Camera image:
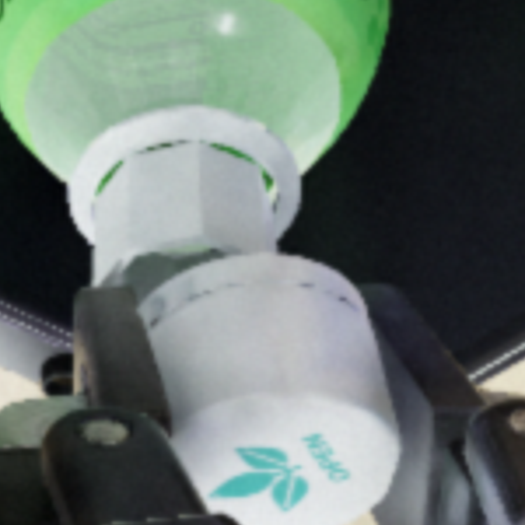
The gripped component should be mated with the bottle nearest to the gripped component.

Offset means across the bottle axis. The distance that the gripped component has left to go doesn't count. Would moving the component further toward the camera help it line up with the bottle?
No
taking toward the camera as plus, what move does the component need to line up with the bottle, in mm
-3 mm
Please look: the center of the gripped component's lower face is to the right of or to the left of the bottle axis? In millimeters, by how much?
right, 7 mm
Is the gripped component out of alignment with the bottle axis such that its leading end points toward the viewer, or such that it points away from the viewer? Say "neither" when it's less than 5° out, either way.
neither
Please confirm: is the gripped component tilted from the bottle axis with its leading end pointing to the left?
yes
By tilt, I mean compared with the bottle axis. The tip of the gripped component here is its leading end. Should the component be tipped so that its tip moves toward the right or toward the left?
Its tip should move toward the right.
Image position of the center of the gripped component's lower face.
(243, 336)
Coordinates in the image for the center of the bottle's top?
(187, 299)
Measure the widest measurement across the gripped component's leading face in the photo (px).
245 px
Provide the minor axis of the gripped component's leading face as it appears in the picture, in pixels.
154 px
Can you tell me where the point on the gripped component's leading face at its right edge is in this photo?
(366, 322)
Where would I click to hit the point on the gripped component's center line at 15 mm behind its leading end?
(262, 435)
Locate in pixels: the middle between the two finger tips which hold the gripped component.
(231, 352)
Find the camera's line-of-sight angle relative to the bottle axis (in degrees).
49°
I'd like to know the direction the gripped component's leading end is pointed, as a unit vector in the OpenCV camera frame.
[-0.02, -0.71, 0.70]
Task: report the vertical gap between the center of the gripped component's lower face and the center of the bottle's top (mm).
9 mm
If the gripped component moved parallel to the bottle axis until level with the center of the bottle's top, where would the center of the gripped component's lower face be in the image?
(239, 280)
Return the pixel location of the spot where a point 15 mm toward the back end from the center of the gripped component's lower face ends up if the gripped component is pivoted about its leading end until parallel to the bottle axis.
(250, 437)
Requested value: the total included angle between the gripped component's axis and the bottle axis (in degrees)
5°
